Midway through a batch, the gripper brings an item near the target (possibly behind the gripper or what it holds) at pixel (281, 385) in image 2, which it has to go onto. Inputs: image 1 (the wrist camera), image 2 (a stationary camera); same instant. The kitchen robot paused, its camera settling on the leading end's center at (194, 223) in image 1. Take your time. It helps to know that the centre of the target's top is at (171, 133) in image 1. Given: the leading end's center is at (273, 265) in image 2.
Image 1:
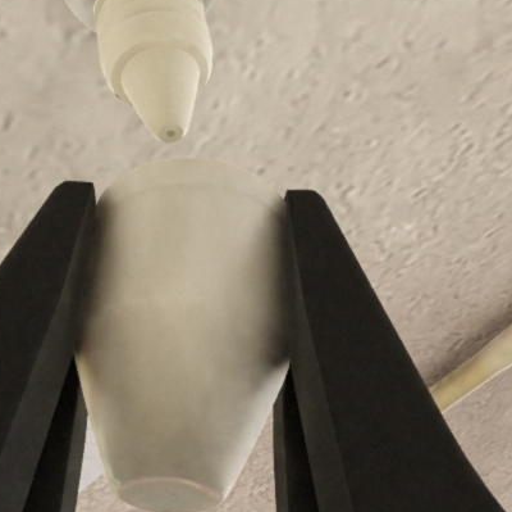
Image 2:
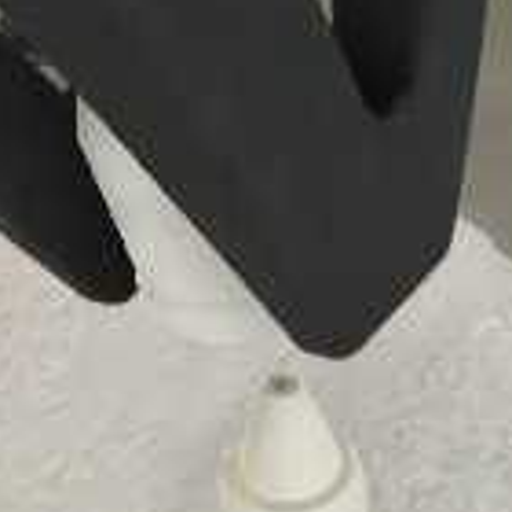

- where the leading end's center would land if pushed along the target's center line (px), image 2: (283, 388)

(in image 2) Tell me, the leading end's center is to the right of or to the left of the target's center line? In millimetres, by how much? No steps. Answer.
right, 0.2 mm
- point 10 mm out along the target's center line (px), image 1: (187, 203)
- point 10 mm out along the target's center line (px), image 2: (273, 289)
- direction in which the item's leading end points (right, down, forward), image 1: [0.03, -0.67, 0.74]
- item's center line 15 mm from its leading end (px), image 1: (181, 363)
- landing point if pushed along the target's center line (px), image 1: (174, 134)
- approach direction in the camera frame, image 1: [-0.22, -0.66, 0.72]

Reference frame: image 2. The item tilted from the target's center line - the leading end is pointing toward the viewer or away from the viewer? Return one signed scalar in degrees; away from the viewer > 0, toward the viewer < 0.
-9

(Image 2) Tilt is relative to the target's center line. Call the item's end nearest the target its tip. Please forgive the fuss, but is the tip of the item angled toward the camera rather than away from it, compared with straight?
Yes

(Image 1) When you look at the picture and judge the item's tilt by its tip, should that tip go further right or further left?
The tip should go further left.

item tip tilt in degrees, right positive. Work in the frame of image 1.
15
